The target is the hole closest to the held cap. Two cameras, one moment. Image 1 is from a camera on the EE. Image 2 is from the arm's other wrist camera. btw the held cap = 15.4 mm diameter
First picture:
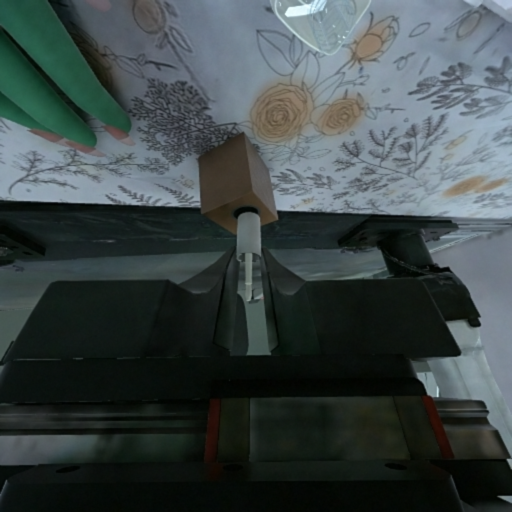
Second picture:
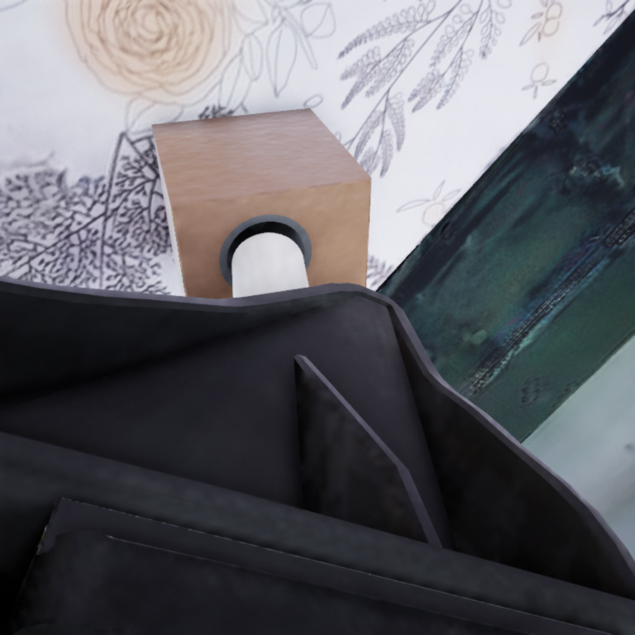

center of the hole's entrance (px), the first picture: (245, 213)
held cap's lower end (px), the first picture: (248, 218)
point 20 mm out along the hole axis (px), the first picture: (249, 239)
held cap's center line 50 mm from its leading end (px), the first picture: (248, 287)
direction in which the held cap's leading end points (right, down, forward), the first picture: [-0.01, -0.90, 0.44]
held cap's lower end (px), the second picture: (267, 261)
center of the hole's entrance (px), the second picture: (266, 257)
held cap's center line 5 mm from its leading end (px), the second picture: (269, 274)
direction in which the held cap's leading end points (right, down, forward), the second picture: [-0.13, -0.64, 0.76]
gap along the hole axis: 0.0053 m
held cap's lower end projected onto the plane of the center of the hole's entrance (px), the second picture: (262, 249)
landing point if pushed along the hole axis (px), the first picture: (248, 212)
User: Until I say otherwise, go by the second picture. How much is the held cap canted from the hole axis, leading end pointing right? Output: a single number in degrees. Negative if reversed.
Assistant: +10
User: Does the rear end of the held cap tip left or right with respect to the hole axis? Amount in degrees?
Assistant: left, 10 degrees
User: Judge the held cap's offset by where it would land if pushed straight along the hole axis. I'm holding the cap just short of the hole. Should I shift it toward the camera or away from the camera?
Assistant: I should shift it away from the camera.
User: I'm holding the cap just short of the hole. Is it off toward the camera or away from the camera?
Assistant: It's off toward the camera.
